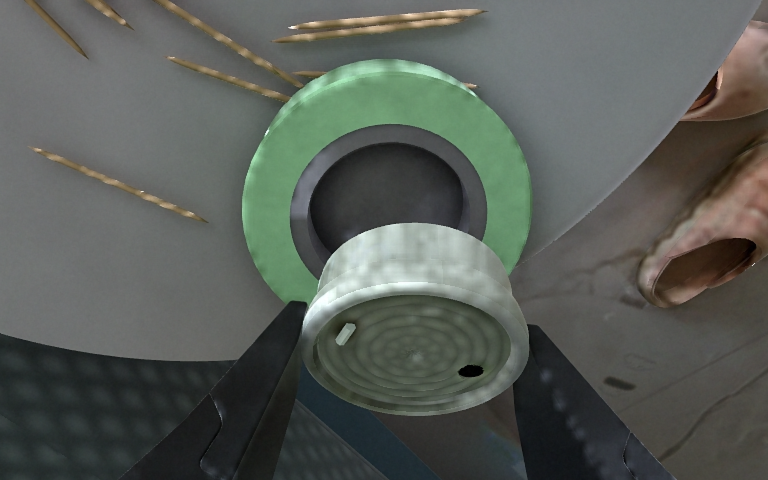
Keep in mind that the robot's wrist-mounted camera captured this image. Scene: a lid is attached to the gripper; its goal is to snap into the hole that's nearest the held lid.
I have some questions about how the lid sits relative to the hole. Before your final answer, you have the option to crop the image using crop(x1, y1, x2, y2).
crop(110, 40, 550, 480)
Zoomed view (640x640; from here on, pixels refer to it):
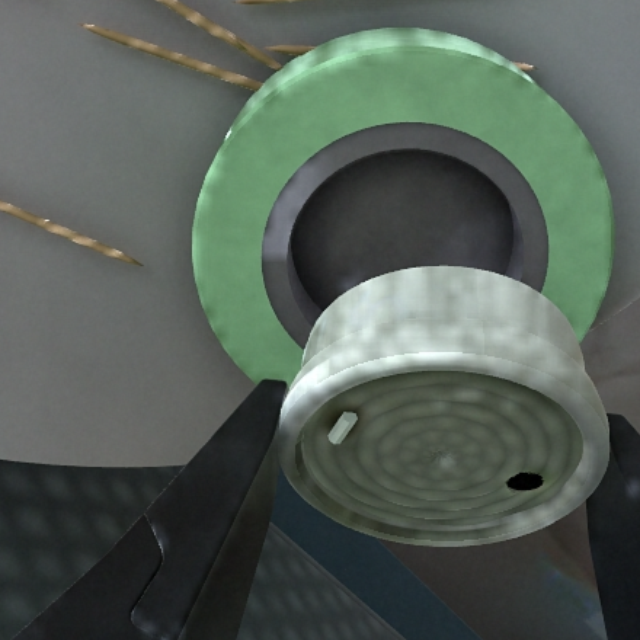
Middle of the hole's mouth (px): (406, 264)
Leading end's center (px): (441, 367)
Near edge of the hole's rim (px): (384, 150)
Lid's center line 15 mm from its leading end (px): (441, 439)
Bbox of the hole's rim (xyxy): [286, 148, 523, 366]
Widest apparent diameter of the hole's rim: 237 px
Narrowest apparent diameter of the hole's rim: 216 px
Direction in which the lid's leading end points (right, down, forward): [0.04, -0.69, 0.72]
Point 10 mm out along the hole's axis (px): (409, 284)
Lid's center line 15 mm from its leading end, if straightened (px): (452, 418)
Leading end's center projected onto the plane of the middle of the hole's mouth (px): (421, 266)

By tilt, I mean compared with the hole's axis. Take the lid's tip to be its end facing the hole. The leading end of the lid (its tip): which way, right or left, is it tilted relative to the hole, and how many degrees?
Right, 8°

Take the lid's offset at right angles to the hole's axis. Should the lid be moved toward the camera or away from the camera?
toward the camera

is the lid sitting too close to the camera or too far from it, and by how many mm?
too far from the camera, 1.1 mm

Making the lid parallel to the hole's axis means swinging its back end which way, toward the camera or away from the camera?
Toward

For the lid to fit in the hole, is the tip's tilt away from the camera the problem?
No

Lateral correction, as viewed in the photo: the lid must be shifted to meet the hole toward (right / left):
Left

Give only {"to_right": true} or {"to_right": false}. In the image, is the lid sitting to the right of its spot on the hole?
{"to_right": true}
